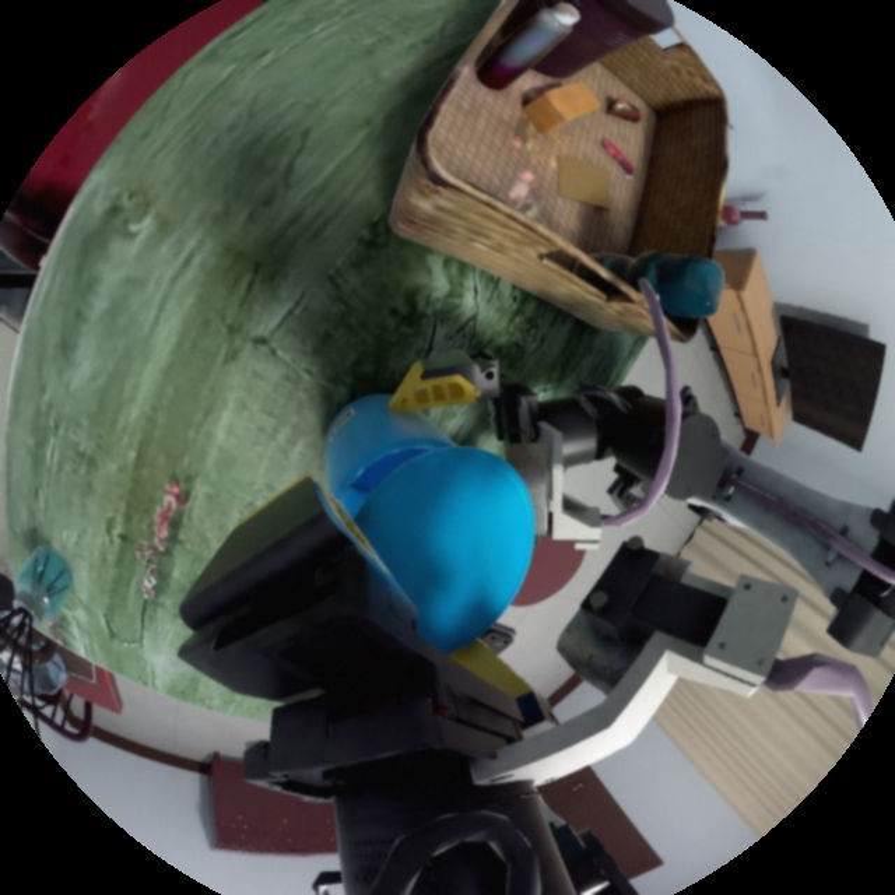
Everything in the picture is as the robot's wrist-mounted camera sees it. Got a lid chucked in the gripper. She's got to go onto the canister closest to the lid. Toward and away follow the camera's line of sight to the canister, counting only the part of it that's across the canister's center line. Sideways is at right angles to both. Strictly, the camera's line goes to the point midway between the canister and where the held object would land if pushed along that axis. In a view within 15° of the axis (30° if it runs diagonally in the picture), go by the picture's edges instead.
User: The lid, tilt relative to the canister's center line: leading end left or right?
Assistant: left
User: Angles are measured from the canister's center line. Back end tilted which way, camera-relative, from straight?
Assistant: Toward the camera.
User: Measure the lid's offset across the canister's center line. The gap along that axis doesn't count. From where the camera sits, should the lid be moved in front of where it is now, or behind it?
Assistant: behind
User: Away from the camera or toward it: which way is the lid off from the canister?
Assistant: toward
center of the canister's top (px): (413, 514)
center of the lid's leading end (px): (449, 560)
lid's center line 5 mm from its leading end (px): (456, 565)
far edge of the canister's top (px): (438, 561)
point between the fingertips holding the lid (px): (396, 579)
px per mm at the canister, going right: 1.7
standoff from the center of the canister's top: 62 mm
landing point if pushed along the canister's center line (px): (411, 493)
